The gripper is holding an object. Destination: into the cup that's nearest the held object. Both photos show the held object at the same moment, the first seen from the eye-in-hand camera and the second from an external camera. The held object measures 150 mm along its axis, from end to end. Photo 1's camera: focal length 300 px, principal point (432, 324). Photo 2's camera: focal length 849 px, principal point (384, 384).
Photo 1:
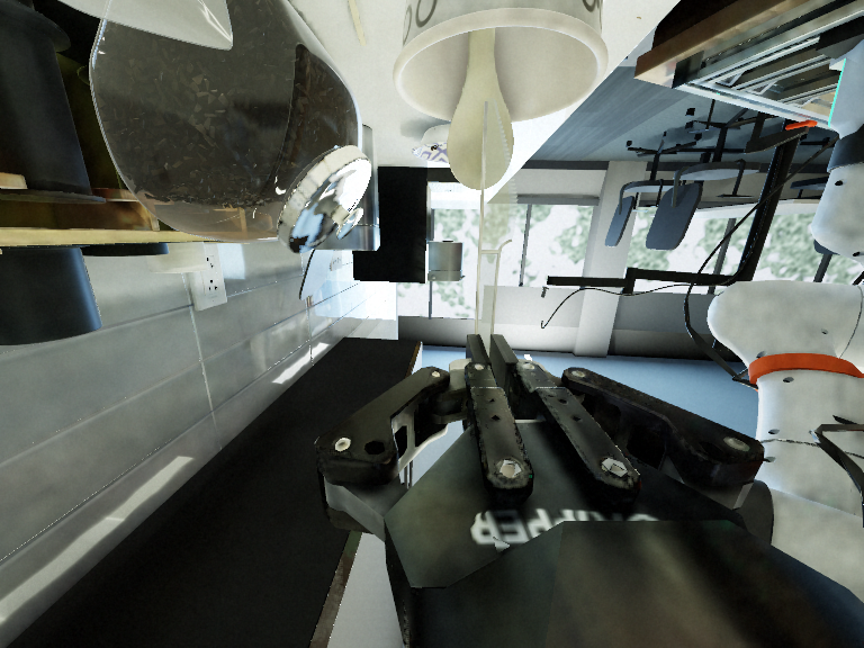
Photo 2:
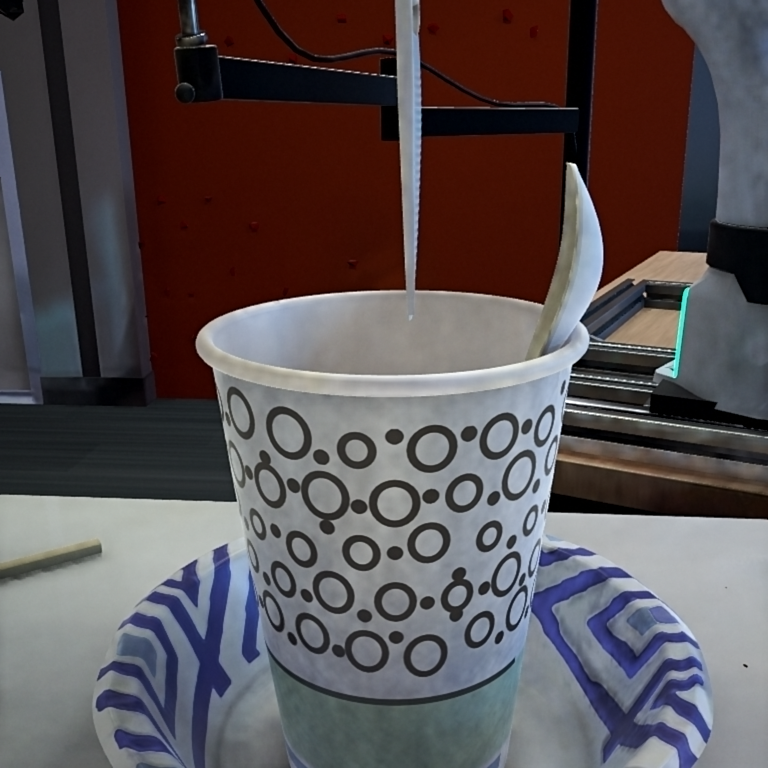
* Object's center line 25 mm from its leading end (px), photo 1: (488, 158)
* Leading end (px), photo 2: (410, 319)
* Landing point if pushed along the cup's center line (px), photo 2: (410, 325)
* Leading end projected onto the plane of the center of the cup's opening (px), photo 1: (492, 94)
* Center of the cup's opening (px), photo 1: (492, 89)
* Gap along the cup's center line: 1.5 mm
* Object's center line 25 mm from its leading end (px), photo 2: (408, 208)
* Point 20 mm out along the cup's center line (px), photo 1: (489, 140)
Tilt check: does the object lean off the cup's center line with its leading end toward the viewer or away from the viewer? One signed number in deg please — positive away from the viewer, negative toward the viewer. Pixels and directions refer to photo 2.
-1
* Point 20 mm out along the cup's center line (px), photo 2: (389, 238)
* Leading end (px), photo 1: (491, 97)
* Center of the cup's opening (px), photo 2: (390, 325)
